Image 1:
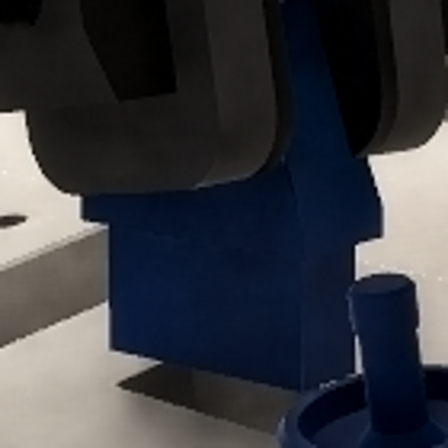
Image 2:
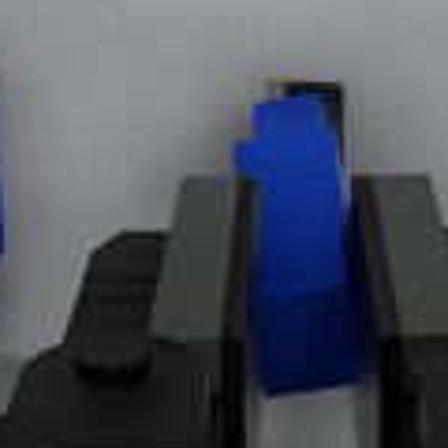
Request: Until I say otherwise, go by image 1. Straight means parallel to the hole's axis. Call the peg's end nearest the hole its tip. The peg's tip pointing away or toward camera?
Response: toward

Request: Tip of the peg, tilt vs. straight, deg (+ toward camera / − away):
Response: 6°

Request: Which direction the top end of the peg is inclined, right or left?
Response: It is inclined to the right.
